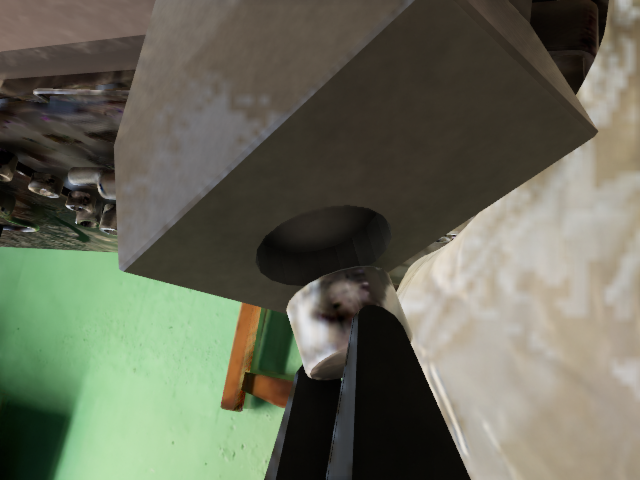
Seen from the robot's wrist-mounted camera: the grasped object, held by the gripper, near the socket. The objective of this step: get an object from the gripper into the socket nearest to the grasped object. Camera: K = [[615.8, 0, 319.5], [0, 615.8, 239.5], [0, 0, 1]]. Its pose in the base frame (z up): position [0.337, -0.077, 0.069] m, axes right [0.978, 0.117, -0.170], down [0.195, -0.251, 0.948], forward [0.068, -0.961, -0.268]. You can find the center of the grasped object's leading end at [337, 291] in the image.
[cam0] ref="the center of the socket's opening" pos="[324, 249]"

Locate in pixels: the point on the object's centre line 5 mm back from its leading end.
[346, 318]

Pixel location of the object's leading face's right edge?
[388, 273]

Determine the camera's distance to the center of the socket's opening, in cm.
10.1 cm

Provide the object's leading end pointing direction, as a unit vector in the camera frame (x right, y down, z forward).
[-0.31, -0.84, 0.45]

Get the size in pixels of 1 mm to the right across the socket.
6.1

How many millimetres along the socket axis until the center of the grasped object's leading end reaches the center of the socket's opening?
5.0 mm

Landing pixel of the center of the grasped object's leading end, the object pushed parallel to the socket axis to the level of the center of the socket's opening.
[330, 266]

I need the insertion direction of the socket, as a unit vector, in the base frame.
[-0.33, -0.34, -0.88]

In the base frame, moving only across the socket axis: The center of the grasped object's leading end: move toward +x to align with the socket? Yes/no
no

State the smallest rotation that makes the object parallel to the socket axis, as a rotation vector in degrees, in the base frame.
[-4, -6, 4]

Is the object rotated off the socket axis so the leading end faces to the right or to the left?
left

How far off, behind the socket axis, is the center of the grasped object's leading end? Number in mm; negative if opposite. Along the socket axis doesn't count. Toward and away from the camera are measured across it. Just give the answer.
+6.1

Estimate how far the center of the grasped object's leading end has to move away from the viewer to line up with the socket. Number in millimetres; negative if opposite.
-6.1

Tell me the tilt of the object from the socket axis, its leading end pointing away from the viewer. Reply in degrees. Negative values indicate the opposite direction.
-6

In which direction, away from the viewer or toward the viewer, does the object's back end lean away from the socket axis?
away
